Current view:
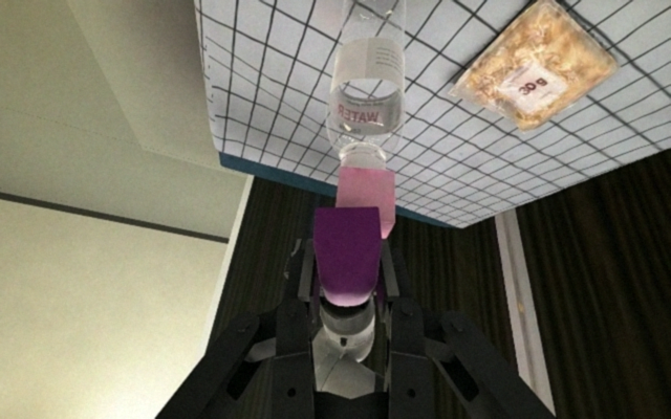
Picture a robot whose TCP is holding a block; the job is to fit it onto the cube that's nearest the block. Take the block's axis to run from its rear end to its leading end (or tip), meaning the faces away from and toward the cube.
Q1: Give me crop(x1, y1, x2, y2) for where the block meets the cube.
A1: crop(260, 130, 440, 310)
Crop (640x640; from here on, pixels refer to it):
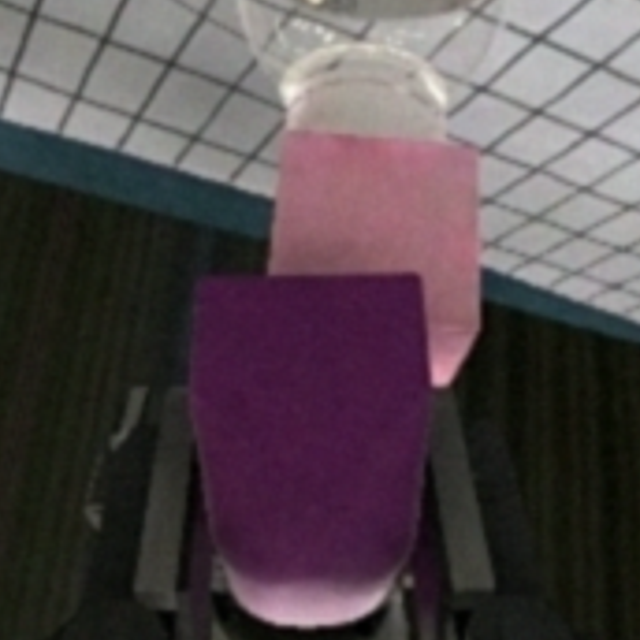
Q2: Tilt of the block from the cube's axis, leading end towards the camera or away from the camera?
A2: Away
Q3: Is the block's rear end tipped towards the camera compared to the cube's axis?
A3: Yes
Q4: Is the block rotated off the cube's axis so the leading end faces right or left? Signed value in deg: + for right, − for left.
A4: -6.6
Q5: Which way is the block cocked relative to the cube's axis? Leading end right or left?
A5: Left
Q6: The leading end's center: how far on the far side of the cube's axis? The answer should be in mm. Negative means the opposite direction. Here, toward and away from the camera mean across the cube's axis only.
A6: -7.8
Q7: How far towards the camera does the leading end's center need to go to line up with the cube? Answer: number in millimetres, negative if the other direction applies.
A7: -7.8
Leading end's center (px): (309, 365)
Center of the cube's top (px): (361, 361)
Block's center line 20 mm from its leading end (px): (311, 485)
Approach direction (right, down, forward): [0.11, -0.91, 0.40]
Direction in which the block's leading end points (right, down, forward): [0.00, -0.88, 0.48]
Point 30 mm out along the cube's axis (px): (347, 539)
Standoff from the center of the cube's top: 4.2 mm
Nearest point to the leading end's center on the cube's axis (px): (359, 384)
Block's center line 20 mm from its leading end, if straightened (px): (296, 487)
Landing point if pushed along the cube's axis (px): (311, 340)
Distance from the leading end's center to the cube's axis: 11.6 mm
